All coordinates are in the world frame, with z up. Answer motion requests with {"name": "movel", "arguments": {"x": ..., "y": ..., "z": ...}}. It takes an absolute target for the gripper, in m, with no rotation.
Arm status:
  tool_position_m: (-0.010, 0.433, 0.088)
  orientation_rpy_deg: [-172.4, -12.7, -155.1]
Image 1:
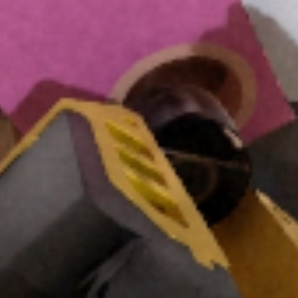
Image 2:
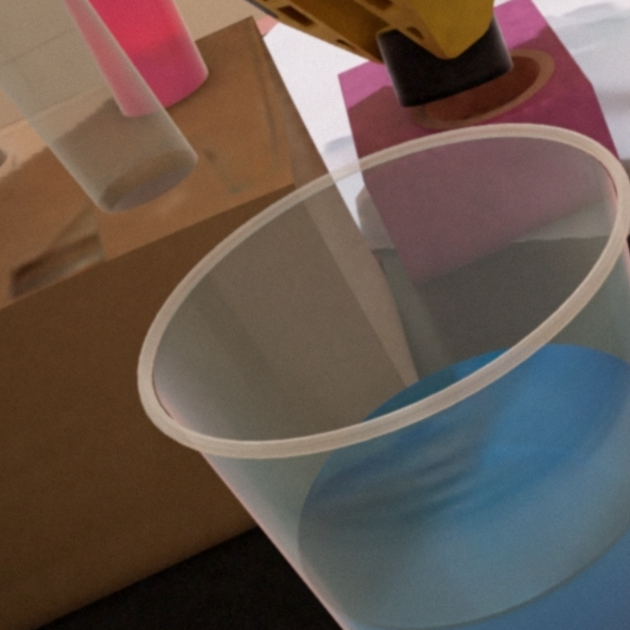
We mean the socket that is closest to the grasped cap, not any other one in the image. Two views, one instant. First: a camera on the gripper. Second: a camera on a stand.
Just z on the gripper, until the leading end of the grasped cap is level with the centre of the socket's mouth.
{"name": "movel", "arguments": {"x": -0.010, "y": 0.433, "z": 0.083}}
